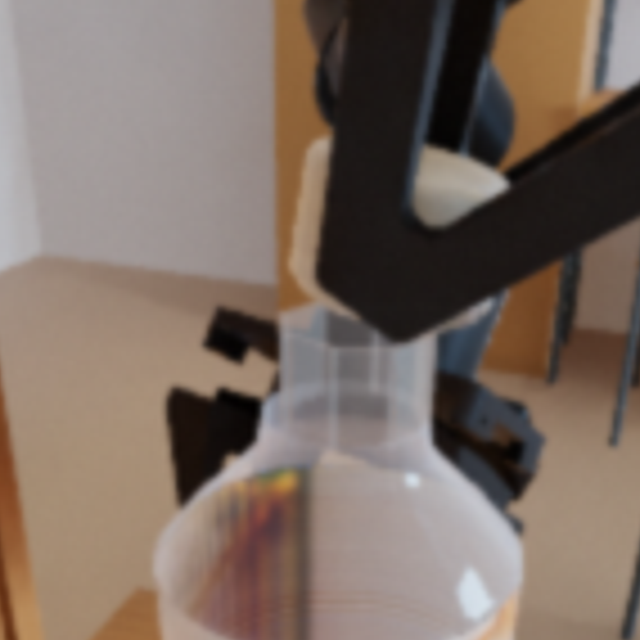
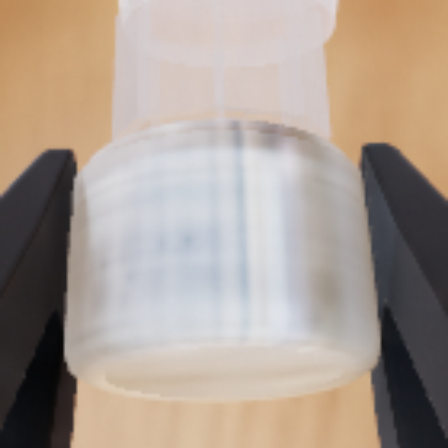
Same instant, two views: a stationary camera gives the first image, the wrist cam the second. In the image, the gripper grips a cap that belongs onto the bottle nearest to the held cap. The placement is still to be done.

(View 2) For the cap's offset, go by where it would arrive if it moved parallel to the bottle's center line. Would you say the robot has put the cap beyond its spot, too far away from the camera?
No
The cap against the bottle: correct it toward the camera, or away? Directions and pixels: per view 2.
away
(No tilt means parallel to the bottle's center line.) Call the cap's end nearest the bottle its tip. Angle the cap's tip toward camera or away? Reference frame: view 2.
toward
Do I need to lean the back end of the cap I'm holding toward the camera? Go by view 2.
No.
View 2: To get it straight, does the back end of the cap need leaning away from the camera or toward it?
Away from the camera
